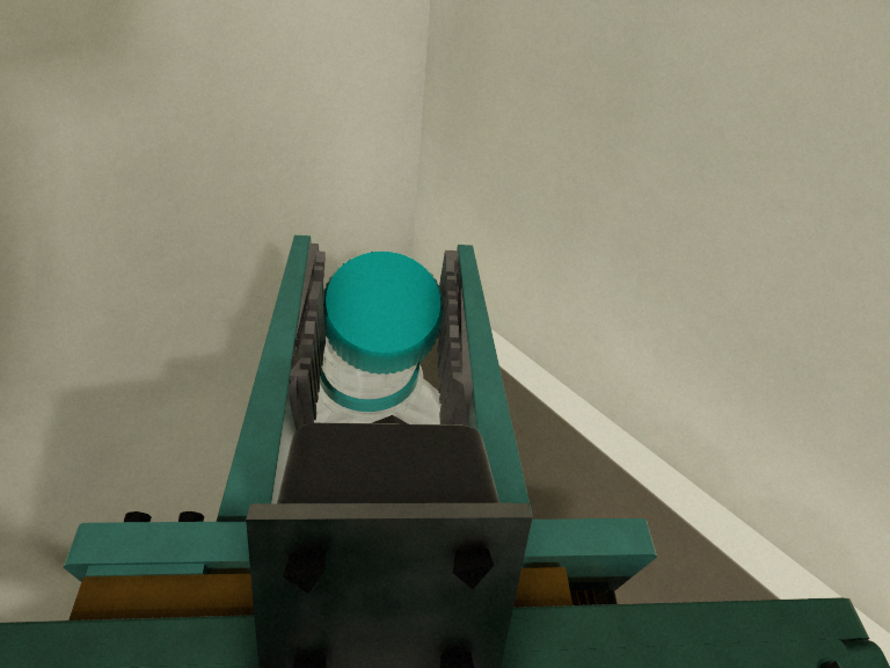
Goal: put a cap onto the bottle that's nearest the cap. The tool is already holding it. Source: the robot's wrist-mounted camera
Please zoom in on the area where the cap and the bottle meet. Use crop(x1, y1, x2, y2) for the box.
crop(270, 260, 480, 470)
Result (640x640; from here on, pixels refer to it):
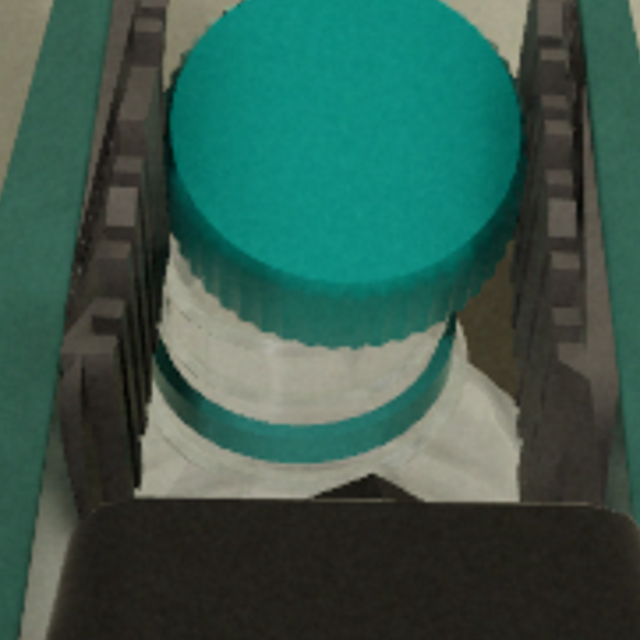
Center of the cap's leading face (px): (343, 184)
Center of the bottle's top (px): (303, 233)
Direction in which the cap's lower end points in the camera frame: [-0.13, 0.41, 0.90]
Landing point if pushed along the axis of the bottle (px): (342, 233)
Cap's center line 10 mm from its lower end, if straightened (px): (345, 101)
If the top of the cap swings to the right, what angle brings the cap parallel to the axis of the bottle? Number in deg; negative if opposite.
-1
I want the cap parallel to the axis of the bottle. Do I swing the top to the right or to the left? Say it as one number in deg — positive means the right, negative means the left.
-1
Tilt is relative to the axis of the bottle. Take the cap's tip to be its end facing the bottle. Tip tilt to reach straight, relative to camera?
19° toward the camera.
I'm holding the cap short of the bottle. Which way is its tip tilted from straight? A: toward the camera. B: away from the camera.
B
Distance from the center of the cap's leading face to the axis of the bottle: 3.6 mm
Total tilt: 19°
